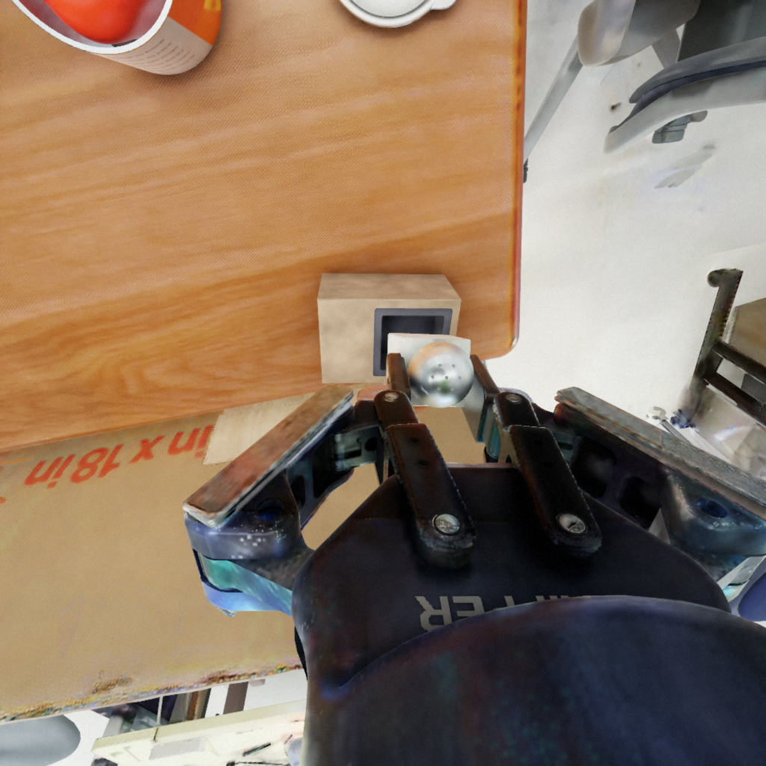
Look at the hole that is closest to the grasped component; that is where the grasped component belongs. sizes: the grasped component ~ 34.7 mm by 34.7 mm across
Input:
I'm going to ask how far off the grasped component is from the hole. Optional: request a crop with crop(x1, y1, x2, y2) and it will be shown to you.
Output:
crop(270, 220, 570, 520)
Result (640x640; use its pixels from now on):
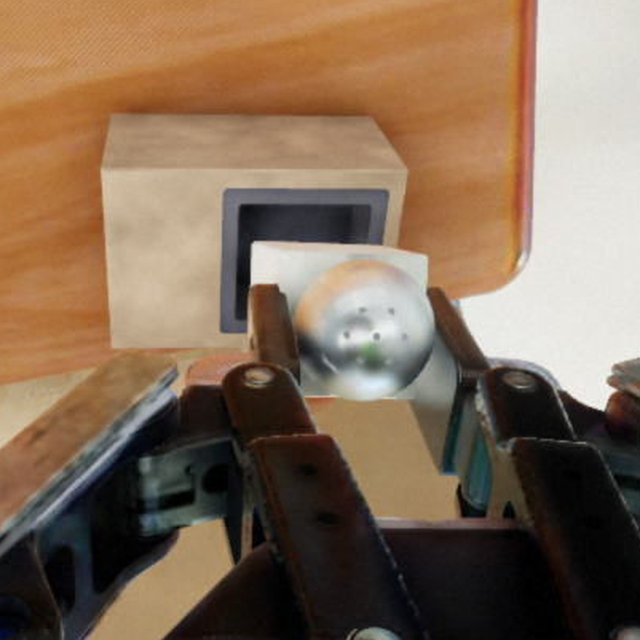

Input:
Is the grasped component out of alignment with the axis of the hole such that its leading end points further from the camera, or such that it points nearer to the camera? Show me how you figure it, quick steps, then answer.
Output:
Leading end at (314, 309)
50 mm back along its center line: (346, 323)
If it were straight, that would be at (350, 426)
The difference has a component of 84.1 px nearer to the camera
At about 3.85 px/mm, that's 84.1 / 3.85 = 21.8 mm
Its tail end leans asin(21.8 / 50) = 26° that way, so its leading end points further from the camera
So: further

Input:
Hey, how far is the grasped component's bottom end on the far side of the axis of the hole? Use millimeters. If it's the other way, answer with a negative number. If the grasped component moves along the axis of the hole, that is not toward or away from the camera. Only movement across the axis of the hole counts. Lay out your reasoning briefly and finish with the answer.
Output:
Leading end at (314, 309), hole at (301, 264)
Gap along the axis ≈ 13.3 mm
Pushed straight in, it lands at (307, 285)
Its miss has a component of 22.0 px further from the camera
Scale that way ≈ 3.17 px/mm
Offset = 22.0 / 3.17 = 6.9 mm
So: 6.9

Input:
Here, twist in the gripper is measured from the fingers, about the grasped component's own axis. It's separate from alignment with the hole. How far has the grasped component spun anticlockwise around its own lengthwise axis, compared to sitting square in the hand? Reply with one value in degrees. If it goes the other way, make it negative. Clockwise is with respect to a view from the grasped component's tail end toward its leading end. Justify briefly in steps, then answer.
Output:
Across its leading end, its midline runs from (311, 374) to (317, 243)
Square in the fingers, that would run from (313, 374) to (316, 243)
So it's rolled about 1° clockwise
So: -1

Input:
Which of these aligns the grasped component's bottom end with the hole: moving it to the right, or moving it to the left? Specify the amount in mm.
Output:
0.1 mm left

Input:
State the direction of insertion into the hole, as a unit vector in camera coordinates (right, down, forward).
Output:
[-0.08, -0.54, 0.84]

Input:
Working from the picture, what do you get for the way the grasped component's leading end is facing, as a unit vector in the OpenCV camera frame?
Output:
[-0.04, -0.10, 0.99]

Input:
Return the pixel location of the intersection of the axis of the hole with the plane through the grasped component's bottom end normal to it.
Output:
(308, 287)
